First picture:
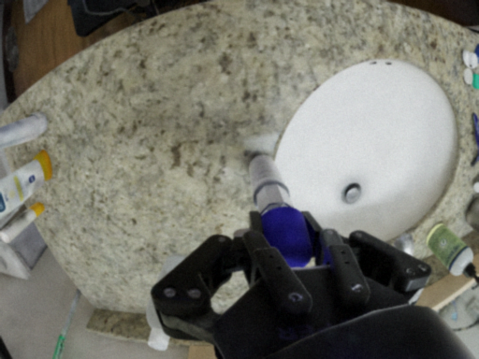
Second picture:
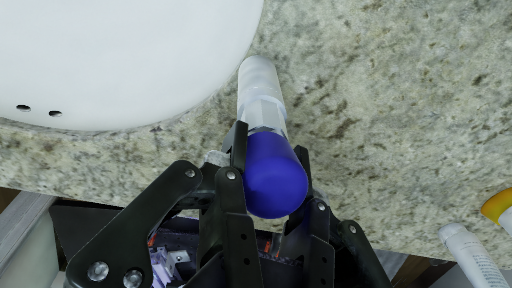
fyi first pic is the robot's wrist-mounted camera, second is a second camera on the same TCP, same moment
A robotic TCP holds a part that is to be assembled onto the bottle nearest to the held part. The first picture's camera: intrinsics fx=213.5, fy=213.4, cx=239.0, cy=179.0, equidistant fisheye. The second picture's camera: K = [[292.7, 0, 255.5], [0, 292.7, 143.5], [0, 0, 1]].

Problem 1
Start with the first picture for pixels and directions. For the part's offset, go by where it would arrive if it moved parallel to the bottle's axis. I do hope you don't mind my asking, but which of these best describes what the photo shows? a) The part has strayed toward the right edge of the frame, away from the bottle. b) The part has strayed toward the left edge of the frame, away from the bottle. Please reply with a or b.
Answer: a

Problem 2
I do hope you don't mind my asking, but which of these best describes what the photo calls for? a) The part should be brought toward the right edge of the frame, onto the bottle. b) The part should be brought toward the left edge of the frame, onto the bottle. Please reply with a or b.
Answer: b

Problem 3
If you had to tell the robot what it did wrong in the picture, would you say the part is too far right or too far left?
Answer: I'd say it's too far right.

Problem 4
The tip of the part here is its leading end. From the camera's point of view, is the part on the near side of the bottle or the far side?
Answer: The near side.

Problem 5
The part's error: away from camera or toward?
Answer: Toward the camera.

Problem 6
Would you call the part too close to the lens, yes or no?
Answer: Yes

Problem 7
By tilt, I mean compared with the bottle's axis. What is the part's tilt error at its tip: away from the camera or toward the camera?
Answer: The tip is off by 11.0° toward the camera.

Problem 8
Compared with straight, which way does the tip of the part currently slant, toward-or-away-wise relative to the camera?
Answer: Toward the camera

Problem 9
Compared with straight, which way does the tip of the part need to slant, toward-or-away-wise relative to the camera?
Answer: Away from the camera

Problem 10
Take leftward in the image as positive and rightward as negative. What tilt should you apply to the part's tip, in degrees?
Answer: 5.6°

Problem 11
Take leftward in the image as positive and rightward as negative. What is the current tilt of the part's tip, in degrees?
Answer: -5.6°

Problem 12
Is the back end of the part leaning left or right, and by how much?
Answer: Left, 5.6°
